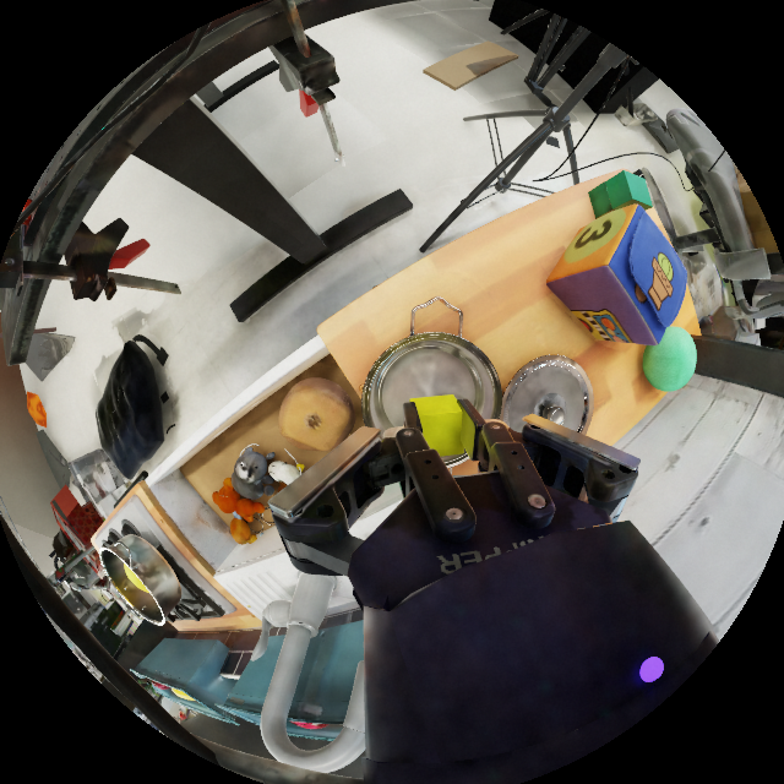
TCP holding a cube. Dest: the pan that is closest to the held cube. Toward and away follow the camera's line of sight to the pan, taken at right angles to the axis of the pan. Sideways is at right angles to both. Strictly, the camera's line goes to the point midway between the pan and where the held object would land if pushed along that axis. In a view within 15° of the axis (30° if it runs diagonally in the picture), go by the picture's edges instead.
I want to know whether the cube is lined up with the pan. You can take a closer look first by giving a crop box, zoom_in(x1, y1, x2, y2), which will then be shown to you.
zoom_in(320, 250, 560, 490)
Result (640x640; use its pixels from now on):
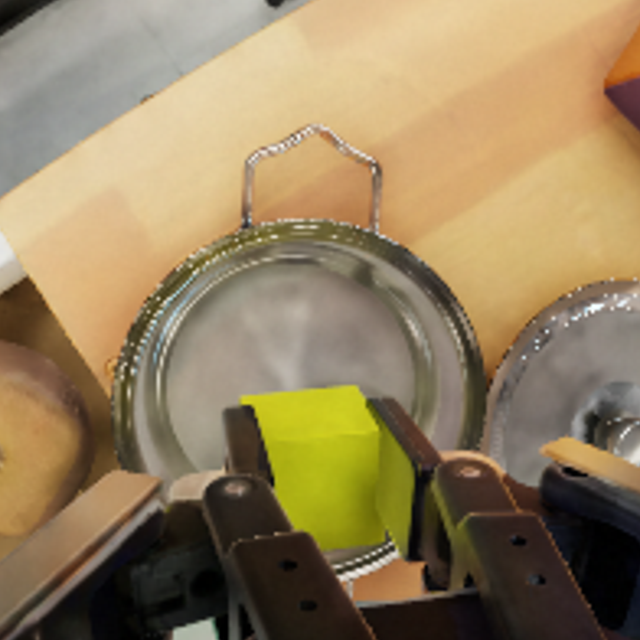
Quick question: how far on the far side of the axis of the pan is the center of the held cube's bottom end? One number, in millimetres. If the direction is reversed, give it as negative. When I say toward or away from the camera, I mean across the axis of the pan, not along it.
3.5
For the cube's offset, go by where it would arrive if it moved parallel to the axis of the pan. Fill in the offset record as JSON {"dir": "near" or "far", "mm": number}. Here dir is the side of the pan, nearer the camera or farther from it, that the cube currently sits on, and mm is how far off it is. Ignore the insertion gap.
{"dir": "far", "mm": 3.5}
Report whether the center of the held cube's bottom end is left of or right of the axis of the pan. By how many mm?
left, 4.2 mm
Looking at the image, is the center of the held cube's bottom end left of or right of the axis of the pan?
left
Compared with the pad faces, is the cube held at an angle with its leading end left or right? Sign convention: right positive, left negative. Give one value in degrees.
0
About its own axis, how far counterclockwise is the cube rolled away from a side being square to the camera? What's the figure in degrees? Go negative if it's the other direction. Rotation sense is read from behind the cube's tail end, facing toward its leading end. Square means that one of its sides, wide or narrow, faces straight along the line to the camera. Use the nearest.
-17
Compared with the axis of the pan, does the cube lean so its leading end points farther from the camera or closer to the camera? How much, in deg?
closer, 10 deg
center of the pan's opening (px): (304, 414)
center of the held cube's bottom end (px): (300, 443)
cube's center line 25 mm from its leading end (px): (319, 493)
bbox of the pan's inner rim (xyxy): [118, 225, 480, 582]
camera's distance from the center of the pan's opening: 19.7 cm
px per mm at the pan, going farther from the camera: 3.7
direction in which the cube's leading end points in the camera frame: [-0.04, -0.36, 0.93]
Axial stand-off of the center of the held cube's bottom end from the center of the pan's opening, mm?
Hard to tell from this far: about 6 to 27 mm. A closer look would settle it.
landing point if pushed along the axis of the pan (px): (296, 433)
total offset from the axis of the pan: 5.5 mm
